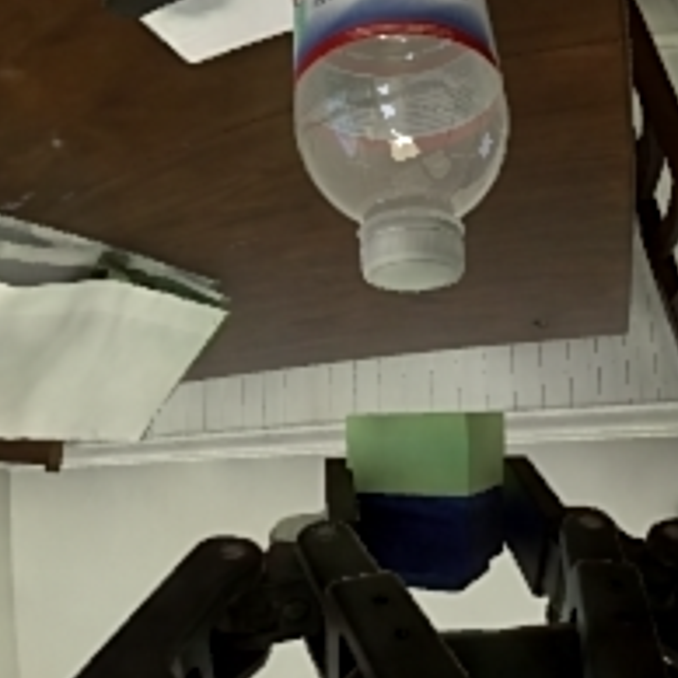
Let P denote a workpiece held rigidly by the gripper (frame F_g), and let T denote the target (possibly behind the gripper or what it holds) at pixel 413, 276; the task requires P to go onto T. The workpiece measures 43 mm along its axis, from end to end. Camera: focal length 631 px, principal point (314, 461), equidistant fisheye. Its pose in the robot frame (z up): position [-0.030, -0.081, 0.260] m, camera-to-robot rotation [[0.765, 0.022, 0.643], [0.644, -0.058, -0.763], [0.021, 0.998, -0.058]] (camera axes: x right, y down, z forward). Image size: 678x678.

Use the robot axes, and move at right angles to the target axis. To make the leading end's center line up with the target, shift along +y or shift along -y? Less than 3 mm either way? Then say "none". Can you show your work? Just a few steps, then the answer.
Move right ≈ -2.1 mm, along [0.64, 0.77, 0.00]
Move farther from the camera ≈ 0.3 mm, along [0.77, -0.64, 0.00]
y: -2.1 × 0.77 + 0.3 × -0.64 = -1.8 mm
So: none
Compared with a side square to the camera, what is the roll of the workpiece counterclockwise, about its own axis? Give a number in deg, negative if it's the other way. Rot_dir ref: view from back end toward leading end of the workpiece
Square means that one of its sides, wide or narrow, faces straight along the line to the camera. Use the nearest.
23
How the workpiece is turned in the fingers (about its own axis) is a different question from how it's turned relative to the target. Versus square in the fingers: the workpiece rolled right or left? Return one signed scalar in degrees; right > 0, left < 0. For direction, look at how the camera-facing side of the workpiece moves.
-33
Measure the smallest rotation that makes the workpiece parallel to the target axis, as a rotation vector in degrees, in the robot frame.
[-5, -5, 0]
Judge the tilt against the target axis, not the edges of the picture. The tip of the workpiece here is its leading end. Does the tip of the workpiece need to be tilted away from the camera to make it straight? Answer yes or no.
yes
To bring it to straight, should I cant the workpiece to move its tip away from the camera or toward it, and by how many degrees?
Tip away from the camera, 7°
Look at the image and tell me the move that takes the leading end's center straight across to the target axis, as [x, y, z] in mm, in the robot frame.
[-1.1, -1.8, 0.0]
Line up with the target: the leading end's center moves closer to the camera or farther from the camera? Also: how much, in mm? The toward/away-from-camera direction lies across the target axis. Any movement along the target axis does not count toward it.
Can't tell exactly from this view: probably between 8.0 mm closer and 4.0 mm farther. A closer look or another angle would help.
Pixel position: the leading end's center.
(429, 412)
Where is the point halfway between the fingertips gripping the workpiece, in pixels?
(423, 487)
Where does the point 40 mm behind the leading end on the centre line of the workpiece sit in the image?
(430, 565)
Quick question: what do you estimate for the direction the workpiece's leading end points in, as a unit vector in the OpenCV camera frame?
[-0.03, -1.00, -0.07]
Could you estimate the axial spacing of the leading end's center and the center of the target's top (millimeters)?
37.4 mm
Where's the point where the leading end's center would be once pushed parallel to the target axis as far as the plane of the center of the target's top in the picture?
(421, 275)
